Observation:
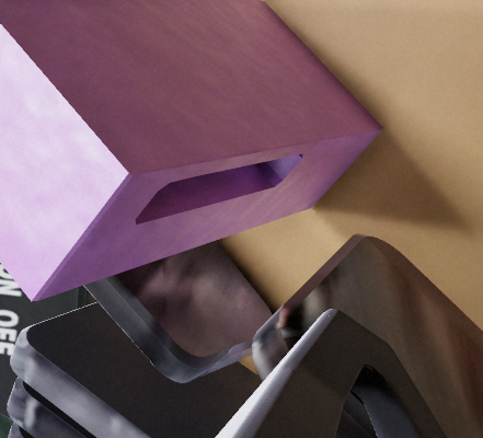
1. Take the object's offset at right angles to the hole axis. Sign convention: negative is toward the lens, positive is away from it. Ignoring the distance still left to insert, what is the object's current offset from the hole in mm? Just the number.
-26.4
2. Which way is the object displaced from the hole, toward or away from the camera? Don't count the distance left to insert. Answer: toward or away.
toward
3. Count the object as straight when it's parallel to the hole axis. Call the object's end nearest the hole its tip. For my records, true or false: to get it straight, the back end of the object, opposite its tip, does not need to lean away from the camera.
True
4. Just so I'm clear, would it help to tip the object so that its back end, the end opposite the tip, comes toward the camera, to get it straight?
Yes
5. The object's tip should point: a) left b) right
b
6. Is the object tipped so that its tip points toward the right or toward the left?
Its tip points toward the left.
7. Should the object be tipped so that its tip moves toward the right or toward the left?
Its tip should move toward the right.
